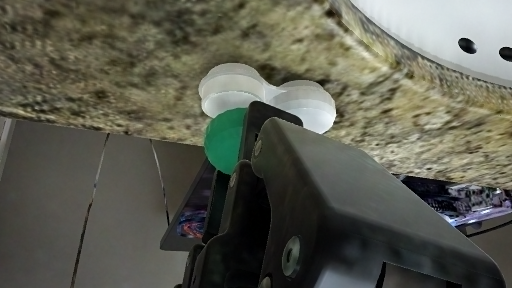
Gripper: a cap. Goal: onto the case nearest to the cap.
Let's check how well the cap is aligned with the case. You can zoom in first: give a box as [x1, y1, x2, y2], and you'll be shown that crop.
[180, 50, 320, 190]
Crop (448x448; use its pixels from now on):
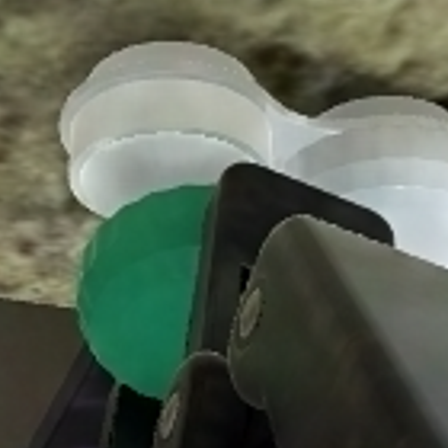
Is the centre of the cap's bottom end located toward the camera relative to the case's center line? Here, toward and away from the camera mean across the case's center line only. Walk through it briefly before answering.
Leading end at (206, 278), case at (171, 182)
Gap along the axis ≈ 15.7 mm
Pushed straight on, it lands at (205, 170)
Its miss has a component of 12.5 px toward the camera
Scale that way ≈ 3.94 px/mm
Offset = 12.5 / 3.94 = 3.2 mm
=> Yes
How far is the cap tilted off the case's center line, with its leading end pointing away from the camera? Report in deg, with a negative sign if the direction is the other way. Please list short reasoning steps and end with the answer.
If it were straight, the cap would be seen about 63° from end-on
It's seen about 45° from end-on
Its rear end leans 63 - 45 = 18° toward the camera, so its leading end points away from the camera
=> 18
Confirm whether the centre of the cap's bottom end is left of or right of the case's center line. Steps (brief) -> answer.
Leading end at (206, 278), case at (171, 182)
Gap along the axis ≈ 15.7 mm
Pushed straight on, it lands at (205, 170)
Its miss has a component of 34.5 px right
Scale that way ≈ 7.63 px/mm
Offset = 34.5 / 7.63 = 4.5 mm
=> Right
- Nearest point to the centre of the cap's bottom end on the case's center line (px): (170, 289)
